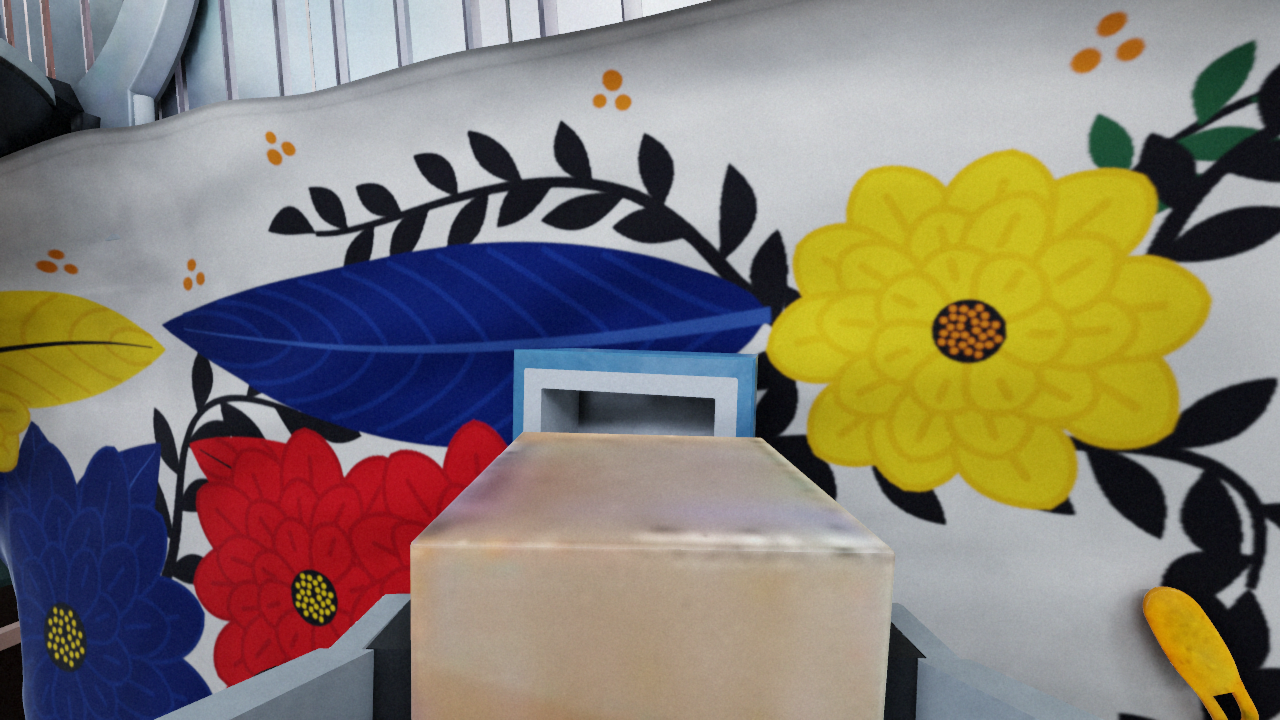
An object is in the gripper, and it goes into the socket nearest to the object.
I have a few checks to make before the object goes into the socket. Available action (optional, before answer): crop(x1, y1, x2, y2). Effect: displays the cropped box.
crop(490, 180, 1030, 720)
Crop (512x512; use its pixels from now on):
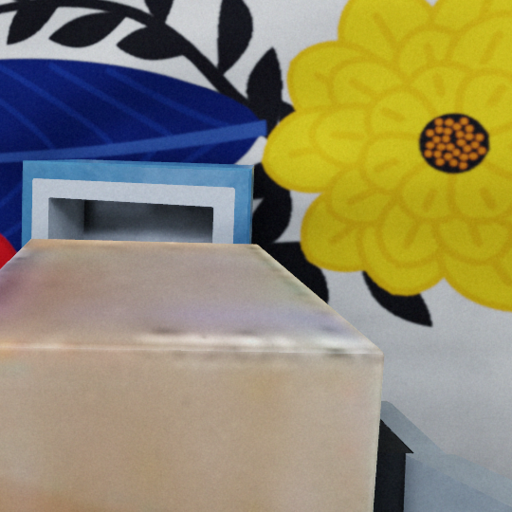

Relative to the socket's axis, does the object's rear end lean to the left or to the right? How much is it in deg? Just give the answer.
right, 16°

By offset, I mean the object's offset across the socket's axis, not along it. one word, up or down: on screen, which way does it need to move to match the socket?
up

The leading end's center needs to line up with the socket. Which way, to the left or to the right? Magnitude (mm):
left, 15.6 mm

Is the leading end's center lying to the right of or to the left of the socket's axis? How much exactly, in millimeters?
right, 15.6 mm

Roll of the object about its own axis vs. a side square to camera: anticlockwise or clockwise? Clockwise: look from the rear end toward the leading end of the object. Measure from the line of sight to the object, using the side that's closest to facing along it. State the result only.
clockwise

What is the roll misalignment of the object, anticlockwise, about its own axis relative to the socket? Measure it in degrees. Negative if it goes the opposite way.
0

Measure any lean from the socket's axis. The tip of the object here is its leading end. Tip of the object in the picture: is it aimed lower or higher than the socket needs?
higher

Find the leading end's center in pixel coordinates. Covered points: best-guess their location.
(141, 351)

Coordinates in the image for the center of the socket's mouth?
(124, 287)

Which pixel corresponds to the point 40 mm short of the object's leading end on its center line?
(146, 465)

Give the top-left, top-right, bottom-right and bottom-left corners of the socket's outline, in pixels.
(48, 197), (213, 206), (207, 385), (45, 358)

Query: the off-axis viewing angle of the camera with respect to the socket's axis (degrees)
24°

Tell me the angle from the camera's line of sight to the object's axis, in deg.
27°

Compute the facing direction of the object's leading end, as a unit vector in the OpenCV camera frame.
[-0.02, -0.07, 1.00]

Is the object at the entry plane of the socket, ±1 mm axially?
no

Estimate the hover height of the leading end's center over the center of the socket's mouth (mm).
35.1 mm

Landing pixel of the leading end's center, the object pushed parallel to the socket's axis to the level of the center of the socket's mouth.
(168, 306)

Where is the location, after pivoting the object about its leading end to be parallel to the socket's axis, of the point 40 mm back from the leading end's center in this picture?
(80, 450)
